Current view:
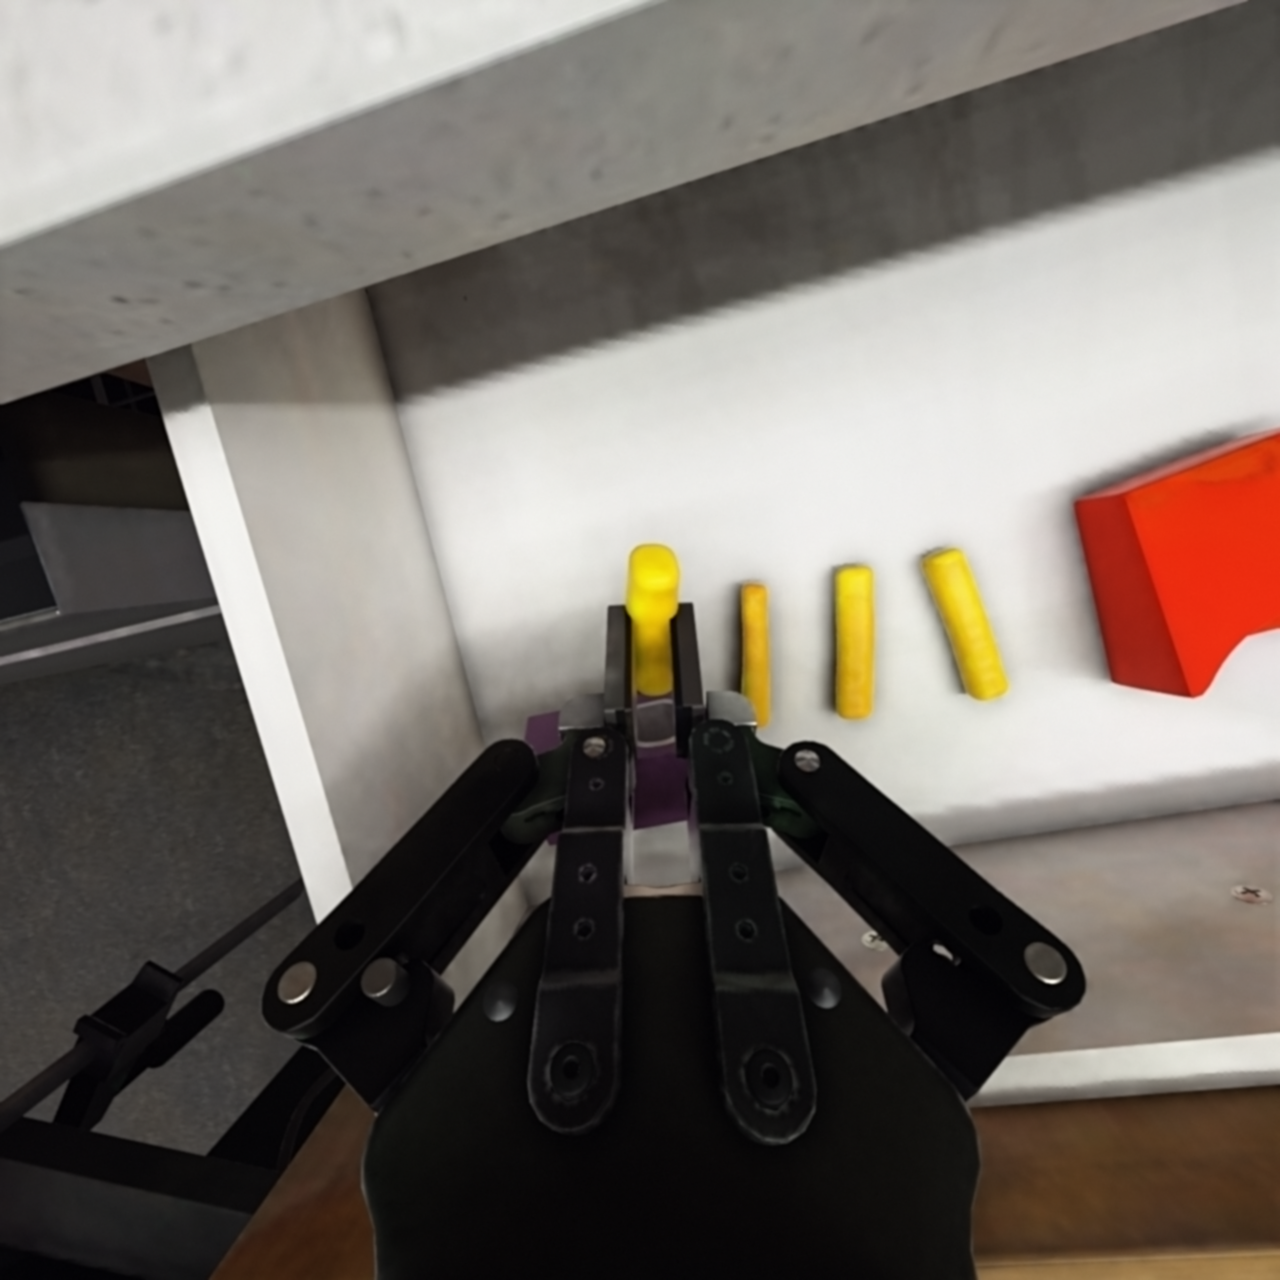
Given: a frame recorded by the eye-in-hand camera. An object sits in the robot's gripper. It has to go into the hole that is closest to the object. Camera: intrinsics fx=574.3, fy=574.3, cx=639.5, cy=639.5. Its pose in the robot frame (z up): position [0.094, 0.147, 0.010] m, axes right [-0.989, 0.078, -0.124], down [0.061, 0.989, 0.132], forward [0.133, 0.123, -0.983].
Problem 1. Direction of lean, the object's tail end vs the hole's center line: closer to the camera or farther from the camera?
closer

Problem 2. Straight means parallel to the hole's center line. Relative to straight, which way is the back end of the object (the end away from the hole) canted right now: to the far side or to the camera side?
Camera side

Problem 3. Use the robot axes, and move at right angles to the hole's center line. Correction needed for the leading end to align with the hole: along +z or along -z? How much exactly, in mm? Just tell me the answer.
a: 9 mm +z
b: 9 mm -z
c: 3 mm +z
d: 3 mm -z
c

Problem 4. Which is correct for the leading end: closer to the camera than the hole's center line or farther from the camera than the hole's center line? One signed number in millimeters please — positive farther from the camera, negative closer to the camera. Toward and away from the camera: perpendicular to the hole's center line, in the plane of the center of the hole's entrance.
3

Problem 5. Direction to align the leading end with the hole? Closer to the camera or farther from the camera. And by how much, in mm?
closer, 3 mm
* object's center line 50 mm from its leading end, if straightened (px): (613, 537)
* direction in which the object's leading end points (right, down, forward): [0.01, 0.62, 0.79]
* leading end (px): (652, 680)

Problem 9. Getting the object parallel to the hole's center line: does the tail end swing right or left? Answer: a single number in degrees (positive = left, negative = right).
9

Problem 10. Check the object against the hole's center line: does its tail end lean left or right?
right
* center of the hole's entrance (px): (655, 721)
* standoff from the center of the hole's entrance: 15 mm

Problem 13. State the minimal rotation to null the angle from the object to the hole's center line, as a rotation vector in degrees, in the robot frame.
[15, 7, 10]

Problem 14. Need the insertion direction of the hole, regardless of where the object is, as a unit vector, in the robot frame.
[-0.09, 0.87, -0.49]
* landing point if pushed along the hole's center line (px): (662, 714)
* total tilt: 20°
